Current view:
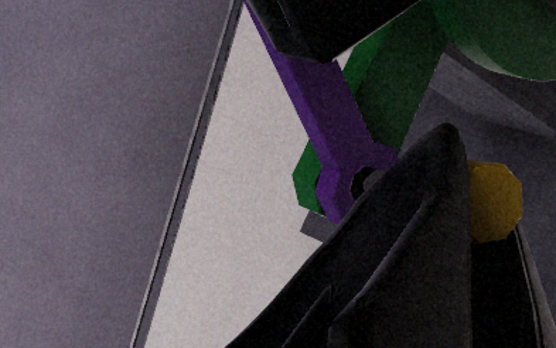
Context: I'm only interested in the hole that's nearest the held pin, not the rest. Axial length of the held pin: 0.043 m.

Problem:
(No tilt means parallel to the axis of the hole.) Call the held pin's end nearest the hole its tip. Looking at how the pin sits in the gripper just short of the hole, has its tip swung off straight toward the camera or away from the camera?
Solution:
Its tip has swung 13° away from the camera.
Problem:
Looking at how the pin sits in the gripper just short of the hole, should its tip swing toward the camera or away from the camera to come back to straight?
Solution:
Its tip should swing 13° toward the camera.
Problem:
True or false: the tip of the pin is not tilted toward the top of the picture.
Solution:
True
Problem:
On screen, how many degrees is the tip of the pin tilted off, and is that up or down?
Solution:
5°, down
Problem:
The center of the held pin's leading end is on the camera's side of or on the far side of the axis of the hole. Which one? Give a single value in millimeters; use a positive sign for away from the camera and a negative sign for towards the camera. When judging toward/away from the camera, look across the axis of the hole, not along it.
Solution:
-4.1
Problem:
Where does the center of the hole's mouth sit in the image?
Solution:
[370, 187]
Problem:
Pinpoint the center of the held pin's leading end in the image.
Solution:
[368, 184]
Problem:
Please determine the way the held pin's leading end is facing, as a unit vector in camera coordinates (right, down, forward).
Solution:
[-0.56, -0.04, 0.83]
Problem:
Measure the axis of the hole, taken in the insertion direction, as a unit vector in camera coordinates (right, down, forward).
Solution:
[-0.69, -0.19, 0.69]
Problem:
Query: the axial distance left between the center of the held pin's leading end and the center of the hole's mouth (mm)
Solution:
4.0 mm
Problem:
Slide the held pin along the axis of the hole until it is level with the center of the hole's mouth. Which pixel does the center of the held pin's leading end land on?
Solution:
[356, 180]
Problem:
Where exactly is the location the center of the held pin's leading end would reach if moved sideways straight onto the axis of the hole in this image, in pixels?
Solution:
[382, 191]
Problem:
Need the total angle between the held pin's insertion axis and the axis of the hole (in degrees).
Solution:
14°
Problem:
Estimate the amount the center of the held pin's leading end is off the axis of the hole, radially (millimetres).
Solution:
4.1 mm
